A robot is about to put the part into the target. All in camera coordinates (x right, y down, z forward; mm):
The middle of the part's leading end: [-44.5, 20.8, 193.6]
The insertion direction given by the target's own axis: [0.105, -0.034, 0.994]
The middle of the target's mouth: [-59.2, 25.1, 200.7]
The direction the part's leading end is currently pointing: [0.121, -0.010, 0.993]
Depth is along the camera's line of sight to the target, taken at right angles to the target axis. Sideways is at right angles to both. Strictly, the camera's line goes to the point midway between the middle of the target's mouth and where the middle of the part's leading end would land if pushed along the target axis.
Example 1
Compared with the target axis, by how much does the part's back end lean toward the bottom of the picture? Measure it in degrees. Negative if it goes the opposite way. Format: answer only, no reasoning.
-2
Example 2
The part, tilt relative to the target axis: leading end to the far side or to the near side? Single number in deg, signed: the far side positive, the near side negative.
0
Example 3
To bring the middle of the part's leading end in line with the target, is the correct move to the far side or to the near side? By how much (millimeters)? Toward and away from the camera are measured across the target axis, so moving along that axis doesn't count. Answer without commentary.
16 mm to the far side
